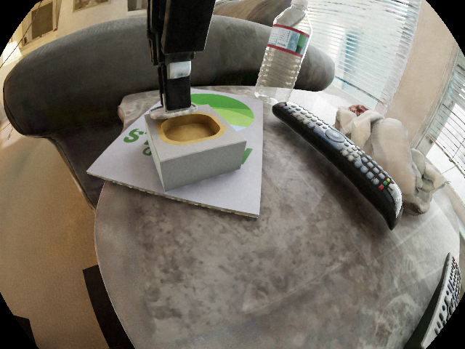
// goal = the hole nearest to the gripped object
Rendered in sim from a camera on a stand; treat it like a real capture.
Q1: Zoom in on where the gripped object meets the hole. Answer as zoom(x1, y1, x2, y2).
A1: zoom(80, 20, 240, 180)
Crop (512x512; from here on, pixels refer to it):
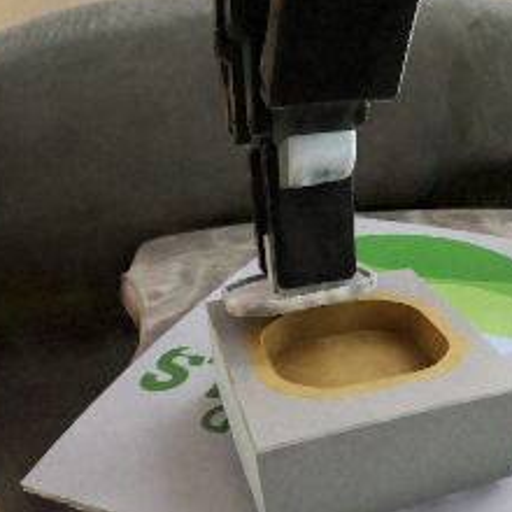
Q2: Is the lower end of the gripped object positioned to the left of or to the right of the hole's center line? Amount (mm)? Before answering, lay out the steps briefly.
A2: Lower end at [298, 292], hole at [353, 337]
Gap along the axis ≈ 6.4 mm
Pushed straight in, it lands at [298, 313]
Its miss has a component of 54.6 px left
Scale that way ≈ 3.83 px/mm
Offset = 54.6 / 3.83 = 14.3 mm
Final answer: 14.3 mm left
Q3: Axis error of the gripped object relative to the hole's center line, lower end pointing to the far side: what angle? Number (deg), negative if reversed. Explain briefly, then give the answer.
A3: Lower end at [298, 292]
10 mm back along its center line: [294, 255]
If it were straight, that would be at [297, 257]
The difference has a component of 2.6 px to the far side
At about 1.44 px/mm, that's 2.6 / 1.44 = 1.8 mm
Its tail end leans asin(1.8 / 10) = 10° that way, so its lower end points to the near side
Final answer: -10
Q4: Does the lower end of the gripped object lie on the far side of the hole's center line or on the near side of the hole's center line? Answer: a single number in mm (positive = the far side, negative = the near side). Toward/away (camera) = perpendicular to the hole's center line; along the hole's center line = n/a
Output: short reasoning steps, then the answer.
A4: Lower end at [298, 292], hole at [353, 337]
Gap along the axis ≈ 6.4 mm
Pushed straight in, it lands at [298, 313]
Its miss has a component of 26.7 px to the far side
Scale that way ≈ 1.83 px/mm
Offset = 26.7 / 1.83 = 14.6 mm
Final answer: +14.6
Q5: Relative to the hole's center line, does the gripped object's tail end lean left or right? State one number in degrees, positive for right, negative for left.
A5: -5
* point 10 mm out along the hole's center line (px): [354, 302]
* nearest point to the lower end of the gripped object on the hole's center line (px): [354, 315]
